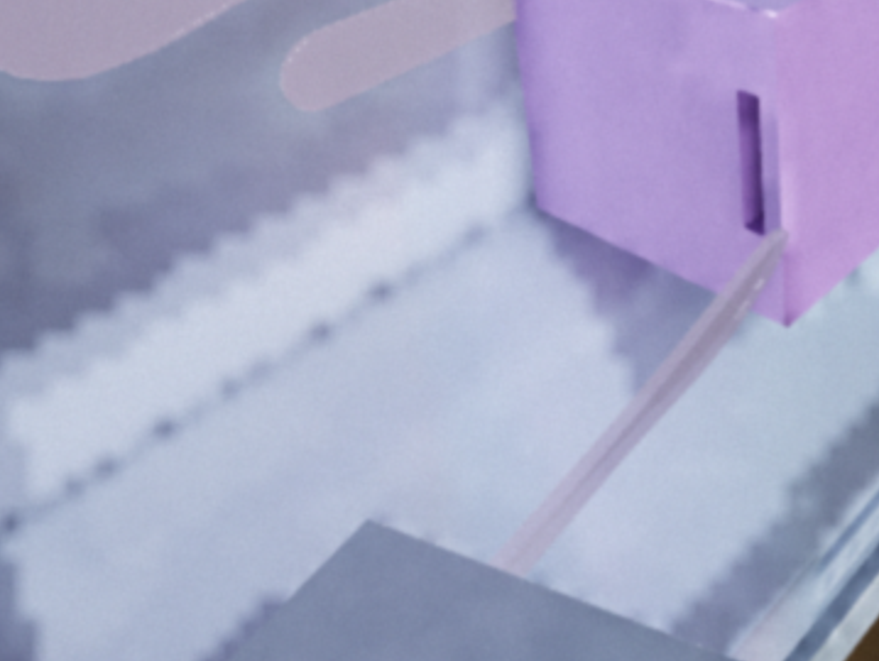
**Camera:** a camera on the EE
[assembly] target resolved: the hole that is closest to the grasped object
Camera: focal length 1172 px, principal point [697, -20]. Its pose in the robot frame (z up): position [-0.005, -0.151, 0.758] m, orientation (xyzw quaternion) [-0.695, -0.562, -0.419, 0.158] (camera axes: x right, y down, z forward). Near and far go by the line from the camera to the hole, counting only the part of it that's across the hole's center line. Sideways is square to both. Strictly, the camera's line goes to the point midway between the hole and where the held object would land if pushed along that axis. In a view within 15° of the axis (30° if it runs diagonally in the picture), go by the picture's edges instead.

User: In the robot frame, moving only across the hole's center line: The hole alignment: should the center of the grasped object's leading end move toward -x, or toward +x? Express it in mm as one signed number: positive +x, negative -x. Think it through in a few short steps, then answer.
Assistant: Move toward the bottom of the picture ≈ -13.6 mm, along [0.65, 0.00, 0.76]
Move away from the viewer ≈ -7.6 mm, along [0.76, 0.00, -0.65]
x: -13.6 × 0.65 + -7.6 × 0.76 = -14.6 mm
Answer: -14.6
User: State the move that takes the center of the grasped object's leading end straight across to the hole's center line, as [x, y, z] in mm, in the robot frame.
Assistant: [-14.7, 0.0, -5.3]
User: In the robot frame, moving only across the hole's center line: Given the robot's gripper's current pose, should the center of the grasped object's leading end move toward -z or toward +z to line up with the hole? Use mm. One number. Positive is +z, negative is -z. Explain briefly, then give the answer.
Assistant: Move toward the bottom of the picture ≈ -13.6 mm, along [0.65, 0.00, 0.76]
Move away from the viewer ≈ -7.6 mm, along [0.76, 0.00, -0.65]
z: -13.6 × 0.76 + -7.6 × -0.65 = -5.4 mm
Answer: -5.4
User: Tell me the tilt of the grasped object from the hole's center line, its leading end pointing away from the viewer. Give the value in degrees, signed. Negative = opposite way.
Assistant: 16
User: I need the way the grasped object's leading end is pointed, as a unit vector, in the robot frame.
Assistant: [0.15, 0.96, -0.25]
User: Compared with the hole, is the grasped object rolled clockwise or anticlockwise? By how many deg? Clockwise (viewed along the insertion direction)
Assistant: Clockwise, 22 degrees
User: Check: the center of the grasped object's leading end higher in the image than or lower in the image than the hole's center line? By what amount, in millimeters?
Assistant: Lower, 13.6 mm
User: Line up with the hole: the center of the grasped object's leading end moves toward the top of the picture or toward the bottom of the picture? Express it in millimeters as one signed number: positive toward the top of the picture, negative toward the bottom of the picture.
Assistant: 13.6
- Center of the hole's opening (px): [750, 164]
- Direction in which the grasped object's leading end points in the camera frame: [0.43, -0.23, 0.87]
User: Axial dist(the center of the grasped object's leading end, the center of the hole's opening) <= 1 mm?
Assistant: Yes
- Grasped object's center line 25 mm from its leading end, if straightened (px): [668, 342]
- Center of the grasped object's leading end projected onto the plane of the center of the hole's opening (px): [777, 255]
